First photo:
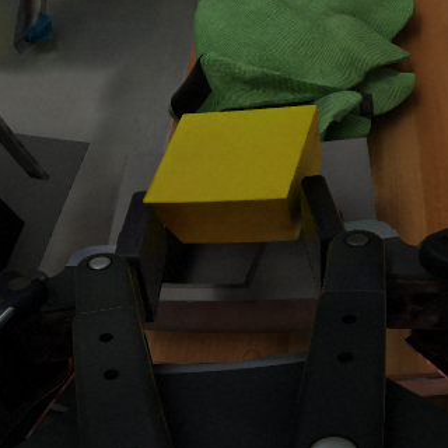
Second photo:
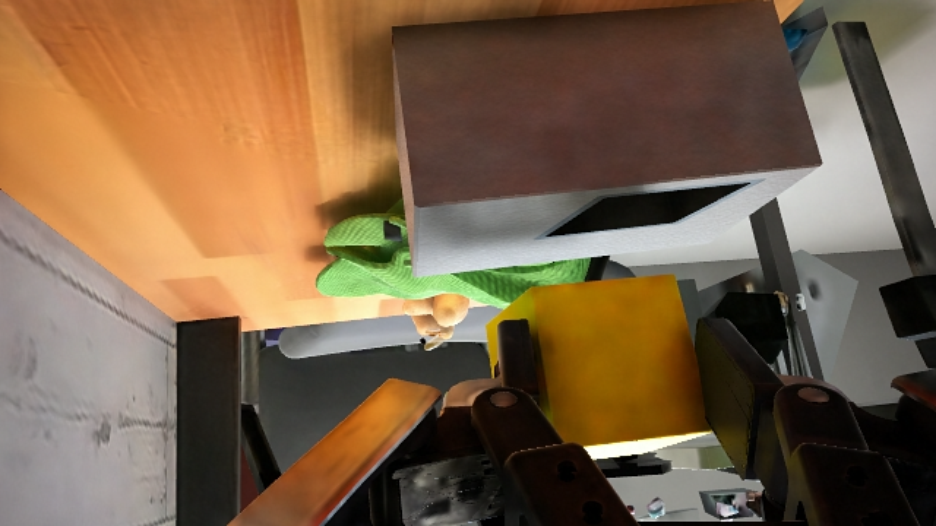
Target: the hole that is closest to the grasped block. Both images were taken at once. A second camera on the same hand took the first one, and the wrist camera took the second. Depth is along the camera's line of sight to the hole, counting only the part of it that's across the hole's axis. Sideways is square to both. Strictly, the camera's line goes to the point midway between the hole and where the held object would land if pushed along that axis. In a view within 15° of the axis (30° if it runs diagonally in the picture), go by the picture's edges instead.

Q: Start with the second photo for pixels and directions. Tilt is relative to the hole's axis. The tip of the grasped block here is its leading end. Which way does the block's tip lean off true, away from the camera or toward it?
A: Away
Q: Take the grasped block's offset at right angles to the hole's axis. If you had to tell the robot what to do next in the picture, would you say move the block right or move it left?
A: I'd say move it right.
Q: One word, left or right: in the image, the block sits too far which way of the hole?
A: left
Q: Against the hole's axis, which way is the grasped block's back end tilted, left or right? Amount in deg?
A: right, 1.4°
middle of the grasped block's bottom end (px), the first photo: (252, 204)
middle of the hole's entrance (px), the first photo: (205, 248)
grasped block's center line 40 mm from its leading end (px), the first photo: (230, 156)
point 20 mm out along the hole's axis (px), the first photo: (190, 225)
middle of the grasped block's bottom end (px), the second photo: (575, 300)
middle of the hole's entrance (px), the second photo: (642, 211)
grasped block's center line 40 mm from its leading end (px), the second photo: (605, 448)
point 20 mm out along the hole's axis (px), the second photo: (657, 280)
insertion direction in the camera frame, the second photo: [-0.14, -0.96, 0.26]
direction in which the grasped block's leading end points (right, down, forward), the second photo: [-0.12, -0.91, 0.40]
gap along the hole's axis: 21.4 mm
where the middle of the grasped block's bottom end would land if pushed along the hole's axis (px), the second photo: (561, 227)
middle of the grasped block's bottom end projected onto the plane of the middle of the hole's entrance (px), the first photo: (262, 230)
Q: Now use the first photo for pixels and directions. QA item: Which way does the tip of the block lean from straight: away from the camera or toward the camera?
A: The tip leans 8.5° away from the camera.
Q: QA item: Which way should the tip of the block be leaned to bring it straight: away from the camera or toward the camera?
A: The tip should be leaned 8.5° toward the camera.
